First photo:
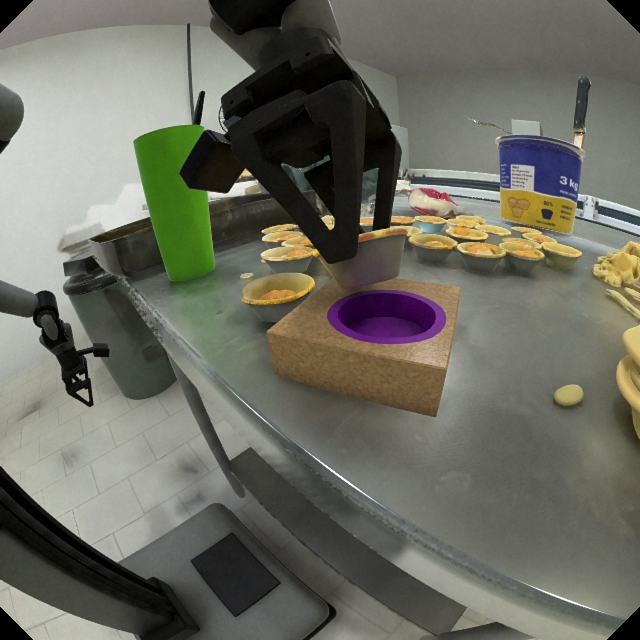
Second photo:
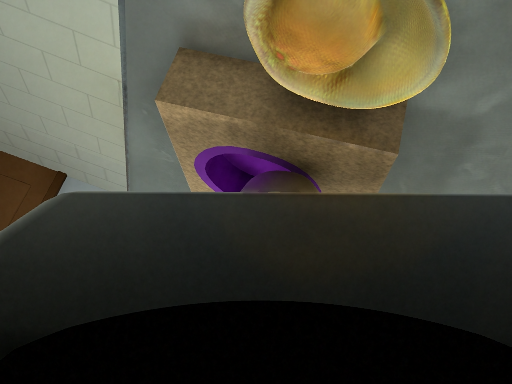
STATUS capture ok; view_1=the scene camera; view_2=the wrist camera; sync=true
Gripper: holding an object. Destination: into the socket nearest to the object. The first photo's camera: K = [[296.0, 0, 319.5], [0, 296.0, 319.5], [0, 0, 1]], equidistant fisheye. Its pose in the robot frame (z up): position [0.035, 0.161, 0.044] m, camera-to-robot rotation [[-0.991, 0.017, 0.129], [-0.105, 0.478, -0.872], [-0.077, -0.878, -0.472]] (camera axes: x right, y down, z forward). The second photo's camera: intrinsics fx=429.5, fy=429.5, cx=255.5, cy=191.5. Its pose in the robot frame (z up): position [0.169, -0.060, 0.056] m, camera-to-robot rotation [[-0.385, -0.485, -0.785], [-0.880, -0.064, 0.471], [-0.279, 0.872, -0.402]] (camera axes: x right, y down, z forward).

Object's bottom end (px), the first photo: (371, 283)
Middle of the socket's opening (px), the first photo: (387, 312)
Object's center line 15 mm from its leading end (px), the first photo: (364, 256)
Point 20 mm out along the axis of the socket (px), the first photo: (387, 274)
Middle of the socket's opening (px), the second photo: (256, 184)
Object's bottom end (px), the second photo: (278, 197)
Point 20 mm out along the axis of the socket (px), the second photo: (243, 225)
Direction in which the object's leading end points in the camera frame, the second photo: [0.03, -0.71, 0.70]
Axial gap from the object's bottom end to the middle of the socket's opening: 9 mm
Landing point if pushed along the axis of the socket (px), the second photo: (284, 178)
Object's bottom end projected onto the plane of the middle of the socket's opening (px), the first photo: (371, 299)
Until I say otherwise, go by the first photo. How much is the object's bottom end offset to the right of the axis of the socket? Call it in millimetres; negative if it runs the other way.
-8
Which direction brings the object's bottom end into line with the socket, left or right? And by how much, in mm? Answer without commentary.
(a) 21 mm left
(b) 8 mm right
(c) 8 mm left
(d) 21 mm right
b
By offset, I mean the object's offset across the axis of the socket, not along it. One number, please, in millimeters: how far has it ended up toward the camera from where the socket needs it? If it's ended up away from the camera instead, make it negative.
-16 mm
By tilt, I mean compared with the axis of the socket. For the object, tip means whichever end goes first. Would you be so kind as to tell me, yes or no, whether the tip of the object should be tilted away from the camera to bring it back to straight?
Yes
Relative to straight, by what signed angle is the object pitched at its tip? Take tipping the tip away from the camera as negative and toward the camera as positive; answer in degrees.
+20°
